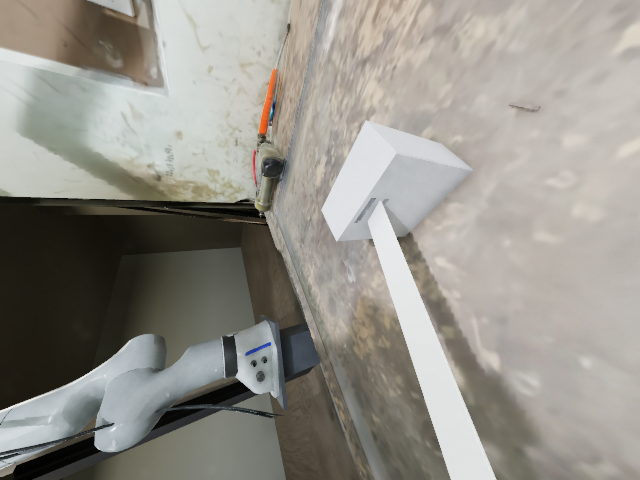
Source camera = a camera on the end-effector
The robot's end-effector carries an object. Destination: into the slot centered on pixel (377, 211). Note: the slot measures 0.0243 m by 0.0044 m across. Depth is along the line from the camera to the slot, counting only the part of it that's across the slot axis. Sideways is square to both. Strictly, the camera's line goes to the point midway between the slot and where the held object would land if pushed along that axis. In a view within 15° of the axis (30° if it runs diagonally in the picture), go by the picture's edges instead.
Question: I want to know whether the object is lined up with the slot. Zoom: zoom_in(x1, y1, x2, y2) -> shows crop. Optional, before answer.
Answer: zoom_in(330, 170, 470, 310)
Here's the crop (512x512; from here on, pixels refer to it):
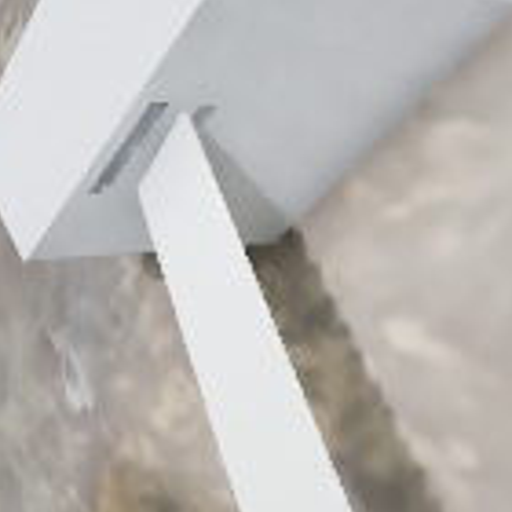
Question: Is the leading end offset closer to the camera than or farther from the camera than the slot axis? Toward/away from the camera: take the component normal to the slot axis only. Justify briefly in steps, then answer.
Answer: Leading end at (160, 153), slot at (173, 151)
Gap along the axis ≈ 2.2 mm
Pushed straight in, it lands at (155, 145)
Its miss has a component of 15.6 px closer to the camera
Scale that way ≈ 2.62 px/mm
Offset = 15.6 / 2.62 = 6.0 mm
So: Closer
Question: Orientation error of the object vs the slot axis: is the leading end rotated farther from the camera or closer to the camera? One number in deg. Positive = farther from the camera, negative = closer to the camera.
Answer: 12
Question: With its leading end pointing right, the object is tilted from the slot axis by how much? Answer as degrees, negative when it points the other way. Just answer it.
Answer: 10
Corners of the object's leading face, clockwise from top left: (181, 111), (187, 112), (141, 190), (136, 190)
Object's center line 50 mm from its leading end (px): (245, 384)
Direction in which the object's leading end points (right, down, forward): [-0.09, -0.78, 0.62]
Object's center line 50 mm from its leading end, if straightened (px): (314, 379)
